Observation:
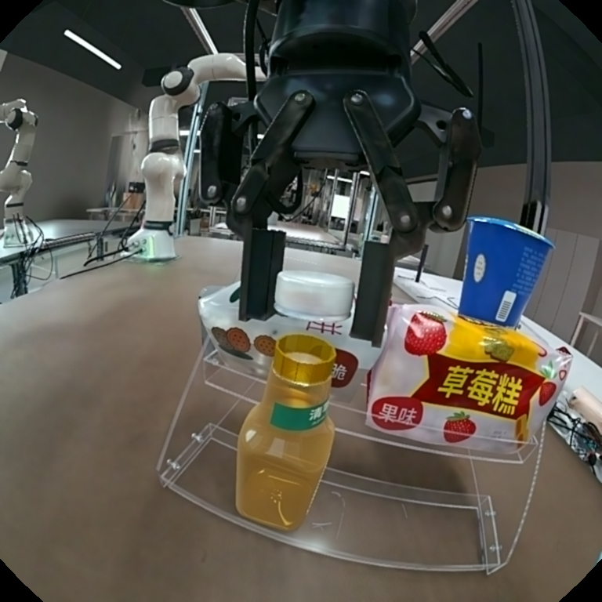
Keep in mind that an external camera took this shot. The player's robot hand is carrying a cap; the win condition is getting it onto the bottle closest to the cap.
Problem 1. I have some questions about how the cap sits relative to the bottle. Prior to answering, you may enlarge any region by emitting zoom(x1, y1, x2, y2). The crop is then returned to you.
zoom(240, 260, 390, 410)
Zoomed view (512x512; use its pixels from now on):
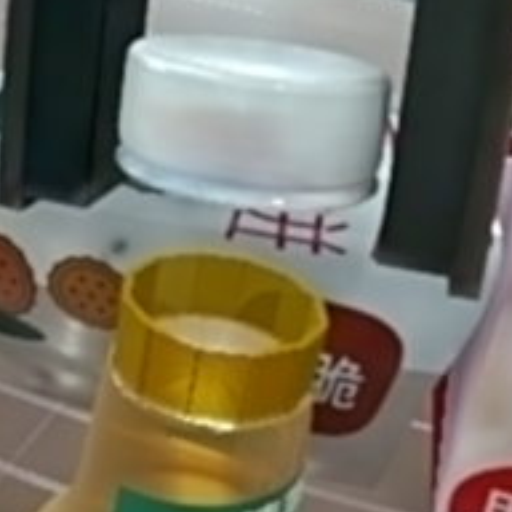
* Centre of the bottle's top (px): [225, 297]
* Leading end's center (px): [248, 170]
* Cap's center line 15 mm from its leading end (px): [260, 69]
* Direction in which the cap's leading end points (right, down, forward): [-0.11, 0.97, 0.23]
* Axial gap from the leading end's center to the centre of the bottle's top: 21.8 mm
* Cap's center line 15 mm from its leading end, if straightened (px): [266, 72]
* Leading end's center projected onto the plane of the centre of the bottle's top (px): [223, 299]
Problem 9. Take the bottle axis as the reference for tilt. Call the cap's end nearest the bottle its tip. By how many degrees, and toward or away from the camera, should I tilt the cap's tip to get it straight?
5 degrees, away from the camera.
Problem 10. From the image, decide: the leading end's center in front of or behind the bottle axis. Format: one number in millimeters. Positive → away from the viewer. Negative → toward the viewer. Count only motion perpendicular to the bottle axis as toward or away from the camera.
-0.5
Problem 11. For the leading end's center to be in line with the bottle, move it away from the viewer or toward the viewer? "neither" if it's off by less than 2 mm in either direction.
neither
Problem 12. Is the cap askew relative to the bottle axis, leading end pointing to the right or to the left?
Right
